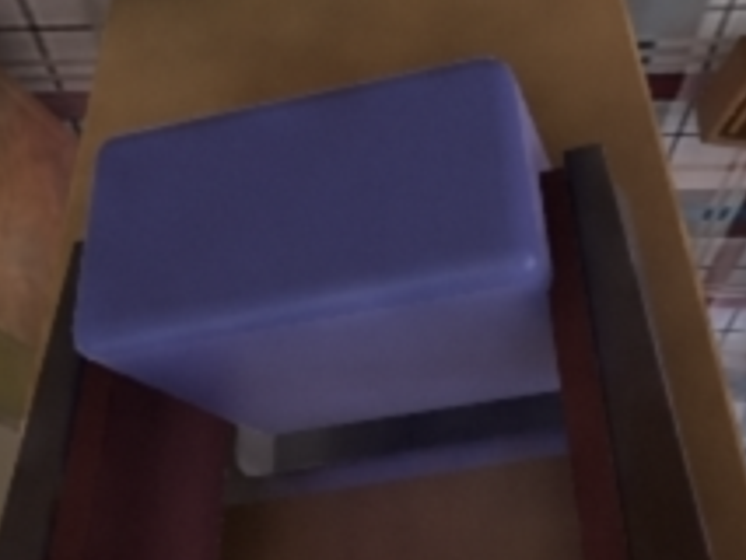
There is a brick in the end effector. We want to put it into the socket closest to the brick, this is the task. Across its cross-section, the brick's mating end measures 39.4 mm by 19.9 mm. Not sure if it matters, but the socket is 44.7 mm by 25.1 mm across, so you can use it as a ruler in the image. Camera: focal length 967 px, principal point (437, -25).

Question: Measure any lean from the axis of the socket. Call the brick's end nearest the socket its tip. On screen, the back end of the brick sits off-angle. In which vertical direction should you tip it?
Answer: Up
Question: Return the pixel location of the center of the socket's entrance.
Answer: (420, 334)
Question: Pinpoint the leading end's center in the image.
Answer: (419, 323)
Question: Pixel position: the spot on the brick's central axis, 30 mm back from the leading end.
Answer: (330, 236)
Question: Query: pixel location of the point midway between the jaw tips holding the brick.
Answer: (367, 260)
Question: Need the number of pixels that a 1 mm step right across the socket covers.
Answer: 8.3
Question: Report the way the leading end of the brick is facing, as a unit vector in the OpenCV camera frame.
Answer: [0.25, 0.55, 0.80]
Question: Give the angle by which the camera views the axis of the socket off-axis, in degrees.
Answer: 26 degrees
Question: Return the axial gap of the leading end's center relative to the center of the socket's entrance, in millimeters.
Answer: 2.3 mm
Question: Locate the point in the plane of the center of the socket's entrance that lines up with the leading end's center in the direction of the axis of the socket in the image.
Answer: (424, 330)
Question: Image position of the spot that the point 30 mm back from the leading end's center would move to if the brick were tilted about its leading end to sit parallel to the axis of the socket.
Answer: (332, 201)
